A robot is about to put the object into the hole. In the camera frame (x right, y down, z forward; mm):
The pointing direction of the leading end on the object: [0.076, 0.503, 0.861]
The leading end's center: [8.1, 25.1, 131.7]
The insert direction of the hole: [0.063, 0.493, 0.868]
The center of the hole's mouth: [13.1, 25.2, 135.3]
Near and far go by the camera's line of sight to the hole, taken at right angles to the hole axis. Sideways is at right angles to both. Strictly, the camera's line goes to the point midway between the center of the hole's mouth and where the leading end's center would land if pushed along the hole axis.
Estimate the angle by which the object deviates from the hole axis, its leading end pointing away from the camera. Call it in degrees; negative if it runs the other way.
-1
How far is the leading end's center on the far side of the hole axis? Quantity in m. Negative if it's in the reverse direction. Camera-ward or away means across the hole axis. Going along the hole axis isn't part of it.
-0.0020
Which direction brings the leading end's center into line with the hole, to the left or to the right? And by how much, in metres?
Right, 0.0048 m
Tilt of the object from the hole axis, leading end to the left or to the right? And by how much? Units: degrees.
Right, 1°
